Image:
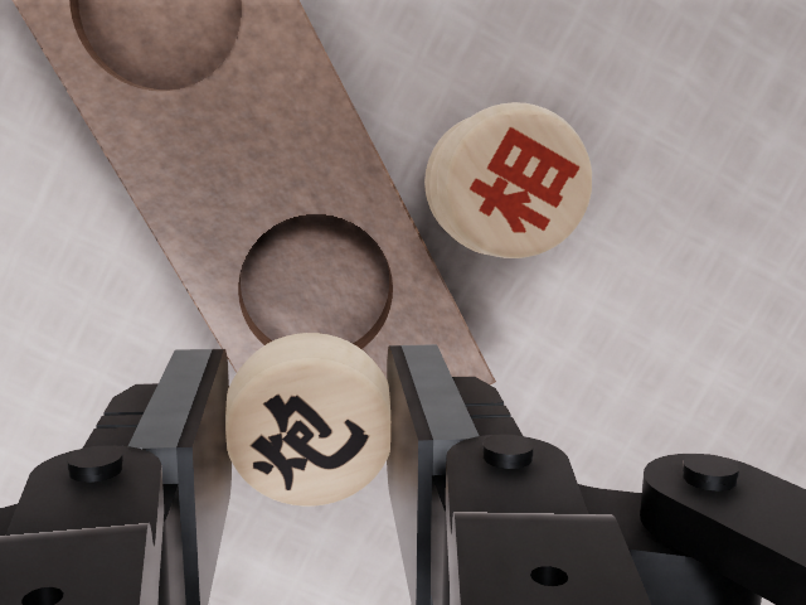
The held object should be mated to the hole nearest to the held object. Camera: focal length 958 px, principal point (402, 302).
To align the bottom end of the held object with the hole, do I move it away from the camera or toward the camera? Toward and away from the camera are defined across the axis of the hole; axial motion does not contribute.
toward

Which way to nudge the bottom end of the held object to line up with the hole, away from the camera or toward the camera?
toward

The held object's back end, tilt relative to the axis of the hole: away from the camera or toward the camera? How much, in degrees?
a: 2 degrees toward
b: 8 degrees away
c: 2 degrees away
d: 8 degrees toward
b

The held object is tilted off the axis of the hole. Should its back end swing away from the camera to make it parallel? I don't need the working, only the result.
no

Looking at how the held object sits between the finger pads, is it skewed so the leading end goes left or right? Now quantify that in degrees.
0 degrees

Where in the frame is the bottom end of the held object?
(309, 401)

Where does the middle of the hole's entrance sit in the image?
(316, 290)

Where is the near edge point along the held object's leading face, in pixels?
(305, 329)

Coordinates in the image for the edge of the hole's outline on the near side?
(311, 214)

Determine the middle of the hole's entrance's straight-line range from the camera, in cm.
16.7 cm

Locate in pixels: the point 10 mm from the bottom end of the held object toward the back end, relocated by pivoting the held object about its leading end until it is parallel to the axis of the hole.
(310, 426)
